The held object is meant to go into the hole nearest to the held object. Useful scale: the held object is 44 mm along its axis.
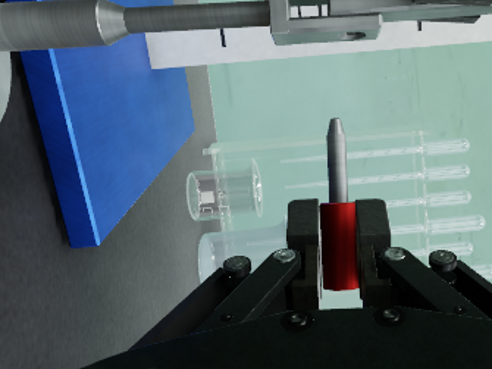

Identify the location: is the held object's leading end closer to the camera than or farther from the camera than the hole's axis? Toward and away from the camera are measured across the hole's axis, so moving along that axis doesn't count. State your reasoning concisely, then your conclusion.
Leading end at (335, 118), hole at (352, 35)
Gap along the axis ≈ 18.5 mm
Pushed straight in, it lands at (330, 46)
Its miss has a component of 9.8 px farther from the camera
Scale that way ≈ 1.01 px/mm
Offset = 9.8 / 1.01 = 9.7 mm
Final answer: Farther

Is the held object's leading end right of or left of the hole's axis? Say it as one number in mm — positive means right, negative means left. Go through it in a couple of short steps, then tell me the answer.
Leading end at (335, 118), hole at (352, 35)
Gap along the axis ≈ 18.5 mm
Pushed straight in, it lands at (330, 46)
Its miss has a component of 21.8 px left
Scale that way ≈ 4.01 px/mm
Offset = 21.8 / 4.01 = 5.4 mm
Final answer: -5.4

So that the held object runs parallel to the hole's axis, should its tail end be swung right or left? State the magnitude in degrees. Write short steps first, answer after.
Leading end at (335, 118)
30 mm back along its center line: (340, 234)
If it were straight, that would be at (342, 234)
The difference has a component of 2.3 px left
At about 3.86 px/mm, that's 2.3 / 3.86 = 0.6 mm
Its tail end leans asin(0.6 / 30) = 1° that way, so its leading end points right
Final answer: Right, 1°

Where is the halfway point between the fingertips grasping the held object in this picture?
(337, 227)
